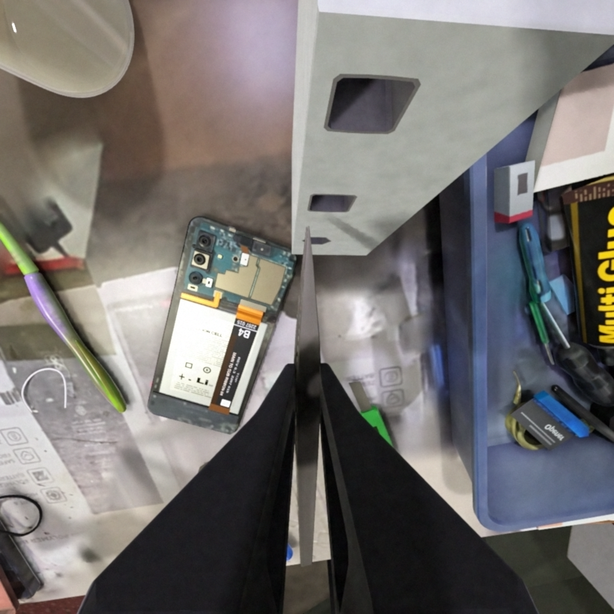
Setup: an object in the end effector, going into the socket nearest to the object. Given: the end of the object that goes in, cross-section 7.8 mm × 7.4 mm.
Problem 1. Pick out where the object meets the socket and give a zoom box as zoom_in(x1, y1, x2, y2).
zoom_in(250, 180, 410, 340)
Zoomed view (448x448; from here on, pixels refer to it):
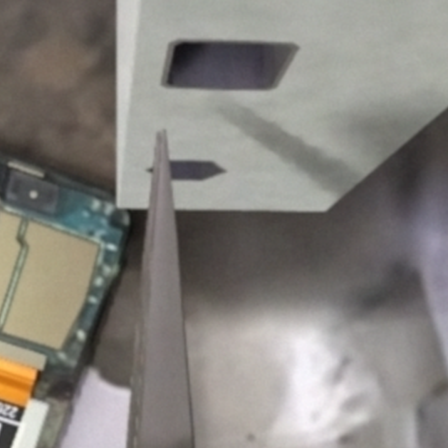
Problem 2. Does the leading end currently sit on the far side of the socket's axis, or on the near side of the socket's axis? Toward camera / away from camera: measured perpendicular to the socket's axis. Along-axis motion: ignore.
Far side
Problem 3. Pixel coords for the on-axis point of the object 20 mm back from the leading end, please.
[160, 296]
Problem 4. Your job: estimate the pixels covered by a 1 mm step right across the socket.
8.4
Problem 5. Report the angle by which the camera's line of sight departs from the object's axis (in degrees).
84°
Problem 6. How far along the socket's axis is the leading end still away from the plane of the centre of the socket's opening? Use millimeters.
7.2 mm
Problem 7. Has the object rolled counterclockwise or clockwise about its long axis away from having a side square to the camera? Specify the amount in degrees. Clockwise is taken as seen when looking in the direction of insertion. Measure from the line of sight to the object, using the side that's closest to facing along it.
Clockwise, 13°
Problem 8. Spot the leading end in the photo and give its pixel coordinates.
[161, 130]
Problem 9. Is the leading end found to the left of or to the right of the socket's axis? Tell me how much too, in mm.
Left, 7.8 mm
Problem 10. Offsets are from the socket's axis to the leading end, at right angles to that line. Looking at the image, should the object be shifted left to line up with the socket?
No
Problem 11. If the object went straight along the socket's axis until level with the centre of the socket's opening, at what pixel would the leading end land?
[161, 71]
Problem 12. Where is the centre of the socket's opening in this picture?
[226, 67]
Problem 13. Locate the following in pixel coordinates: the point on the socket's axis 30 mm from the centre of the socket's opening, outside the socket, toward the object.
[228, 317]
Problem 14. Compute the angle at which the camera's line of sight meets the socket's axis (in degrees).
67°
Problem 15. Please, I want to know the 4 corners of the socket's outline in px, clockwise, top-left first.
[175, 41], [294, 44], [270, 89], [165, 86]
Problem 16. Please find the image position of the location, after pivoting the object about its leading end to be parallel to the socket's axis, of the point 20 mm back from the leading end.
[161, 295]
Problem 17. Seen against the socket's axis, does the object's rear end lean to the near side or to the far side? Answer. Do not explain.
Far side
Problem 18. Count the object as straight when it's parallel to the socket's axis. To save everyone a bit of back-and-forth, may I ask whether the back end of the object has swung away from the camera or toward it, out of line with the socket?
Away
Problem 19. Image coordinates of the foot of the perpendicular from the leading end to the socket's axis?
[226, 126]
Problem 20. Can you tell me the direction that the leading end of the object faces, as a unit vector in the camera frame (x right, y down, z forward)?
[0.00, -0.99, -0.17]
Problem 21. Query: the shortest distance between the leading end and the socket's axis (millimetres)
7.8 mm
